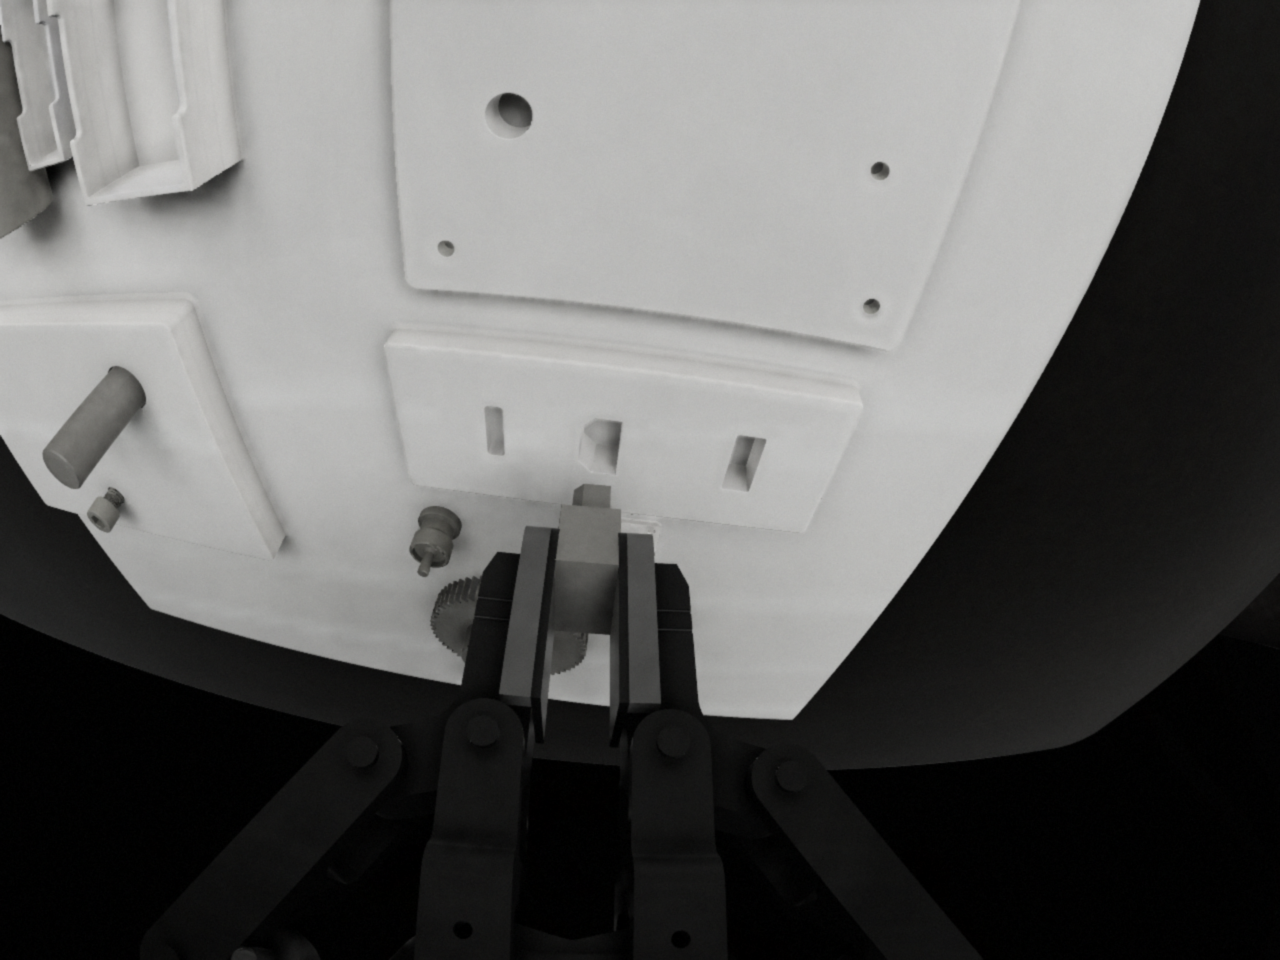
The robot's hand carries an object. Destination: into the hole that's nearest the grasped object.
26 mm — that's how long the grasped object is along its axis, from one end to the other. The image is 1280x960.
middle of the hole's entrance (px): (599,447)
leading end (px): (590,513)
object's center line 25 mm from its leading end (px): (584,596)
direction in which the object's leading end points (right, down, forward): [-0.02, -0.61, 0.79]
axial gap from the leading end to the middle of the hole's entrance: 23 mm
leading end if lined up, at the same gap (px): (588,517)
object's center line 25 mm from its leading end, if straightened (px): (575,607)

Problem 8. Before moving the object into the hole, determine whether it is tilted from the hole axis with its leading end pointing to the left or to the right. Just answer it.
left

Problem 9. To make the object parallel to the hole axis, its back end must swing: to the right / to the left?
left

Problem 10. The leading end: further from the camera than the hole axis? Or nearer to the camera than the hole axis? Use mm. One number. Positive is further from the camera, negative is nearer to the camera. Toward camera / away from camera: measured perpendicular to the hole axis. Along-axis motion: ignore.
-2

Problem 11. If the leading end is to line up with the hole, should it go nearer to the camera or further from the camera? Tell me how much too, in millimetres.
further, 2 mm

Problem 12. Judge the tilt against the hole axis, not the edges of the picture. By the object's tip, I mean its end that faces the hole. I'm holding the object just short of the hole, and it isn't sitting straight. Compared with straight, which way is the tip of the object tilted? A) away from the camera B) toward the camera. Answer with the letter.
A

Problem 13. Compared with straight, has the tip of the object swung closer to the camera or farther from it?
farther
